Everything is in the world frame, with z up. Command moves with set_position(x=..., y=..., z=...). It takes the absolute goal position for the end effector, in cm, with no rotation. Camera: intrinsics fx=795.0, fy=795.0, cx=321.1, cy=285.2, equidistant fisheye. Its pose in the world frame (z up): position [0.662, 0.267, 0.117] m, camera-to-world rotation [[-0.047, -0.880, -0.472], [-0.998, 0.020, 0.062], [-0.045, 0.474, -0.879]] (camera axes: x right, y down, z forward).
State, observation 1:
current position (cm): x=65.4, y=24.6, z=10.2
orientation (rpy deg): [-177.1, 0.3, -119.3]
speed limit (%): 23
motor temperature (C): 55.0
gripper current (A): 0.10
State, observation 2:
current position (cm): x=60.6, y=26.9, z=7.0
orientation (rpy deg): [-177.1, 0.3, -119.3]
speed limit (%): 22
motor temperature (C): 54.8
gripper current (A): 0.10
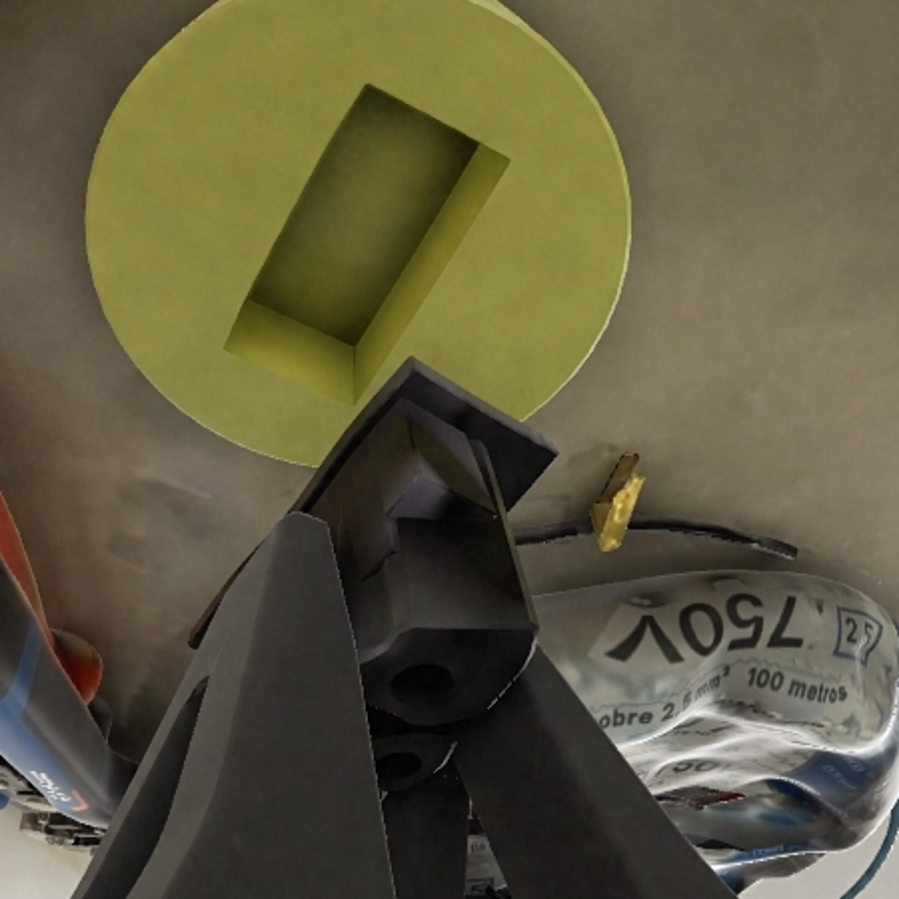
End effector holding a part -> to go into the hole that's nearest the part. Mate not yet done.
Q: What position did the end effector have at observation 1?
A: x=65.4, y=24.6, z=10.2
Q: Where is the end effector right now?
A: x=60.6, y=26.9, z=7.0
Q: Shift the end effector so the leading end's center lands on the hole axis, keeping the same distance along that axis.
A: set_position(x=62.0, y=26.9, z=7.0)
